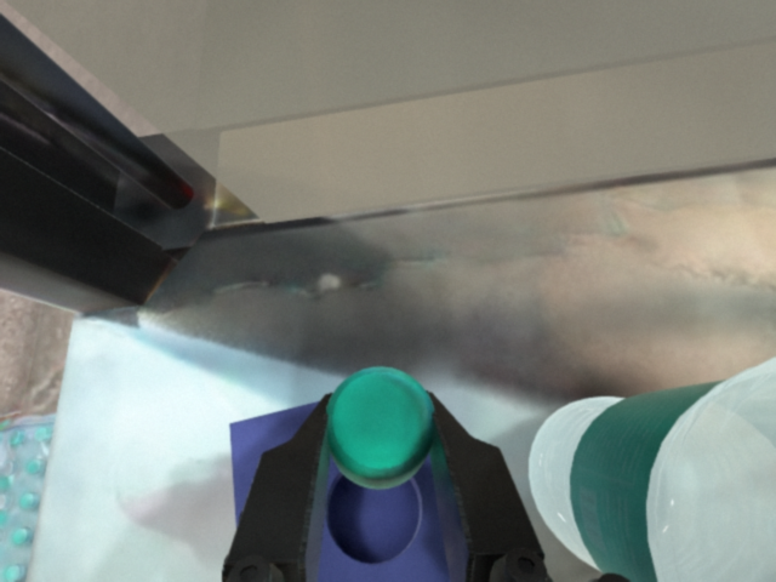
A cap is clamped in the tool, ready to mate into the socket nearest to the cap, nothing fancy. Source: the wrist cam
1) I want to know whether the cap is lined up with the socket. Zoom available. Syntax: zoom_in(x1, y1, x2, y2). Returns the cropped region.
zoom_in(240, 282, 540, 582)
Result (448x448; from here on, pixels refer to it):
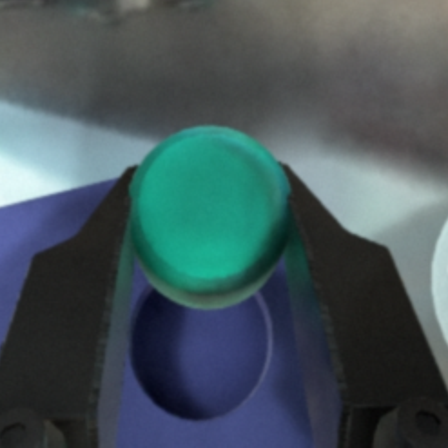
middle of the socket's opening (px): [200, 334]
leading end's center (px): [208, 226]
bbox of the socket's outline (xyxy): [127, 258, 271, 420]
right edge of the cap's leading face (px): [284, 226]
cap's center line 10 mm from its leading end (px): [209, 213]
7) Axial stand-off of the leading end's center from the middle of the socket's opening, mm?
Unclear when looking along the axis: roughly 14 to 31 mm. A look from the side would settle it.
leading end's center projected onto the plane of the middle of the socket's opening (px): [207, 249]
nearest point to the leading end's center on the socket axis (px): [200, 323]
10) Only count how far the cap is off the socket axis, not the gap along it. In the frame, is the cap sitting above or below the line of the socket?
Above
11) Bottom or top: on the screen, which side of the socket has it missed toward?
top
